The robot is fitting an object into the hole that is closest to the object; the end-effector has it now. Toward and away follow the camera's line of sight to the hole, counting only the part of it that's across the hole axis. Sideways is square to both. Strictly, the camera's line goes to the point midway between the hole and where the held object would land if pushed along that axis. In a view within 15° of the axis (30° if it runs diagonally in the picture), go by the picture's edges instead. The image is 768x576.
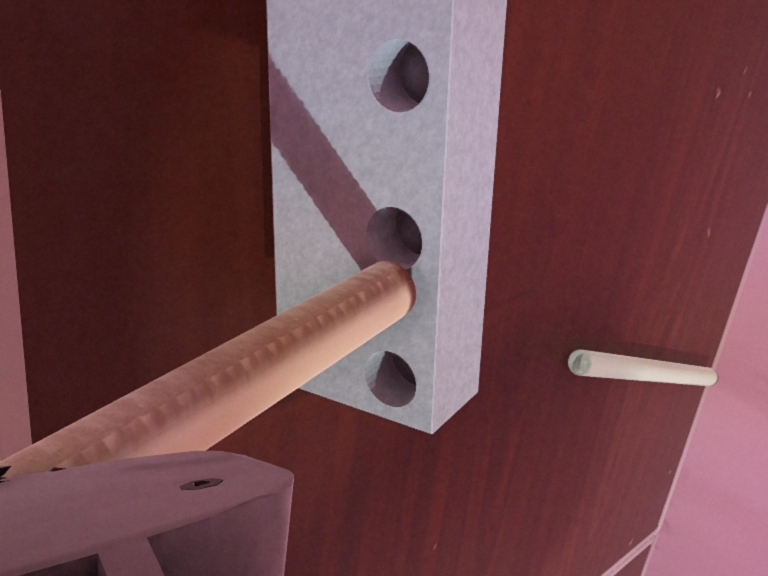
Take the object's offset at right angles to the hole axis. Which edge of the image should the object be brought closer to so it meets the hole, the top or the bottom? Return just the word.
top

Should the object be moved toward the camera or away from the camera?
toward the camera

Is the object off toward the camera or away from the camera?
away from the camera

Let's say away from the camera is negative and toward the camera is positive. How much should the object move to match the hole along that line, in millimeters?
+5 mm

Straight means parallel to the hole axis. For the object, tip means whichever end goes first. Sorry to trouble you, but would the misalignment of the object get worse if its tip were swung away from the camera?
Yes

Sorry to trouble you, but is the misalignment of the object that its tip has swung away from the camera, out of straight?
Yes

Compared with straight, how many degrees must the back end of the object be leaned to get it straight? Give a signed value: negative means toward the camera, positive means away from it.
+2°
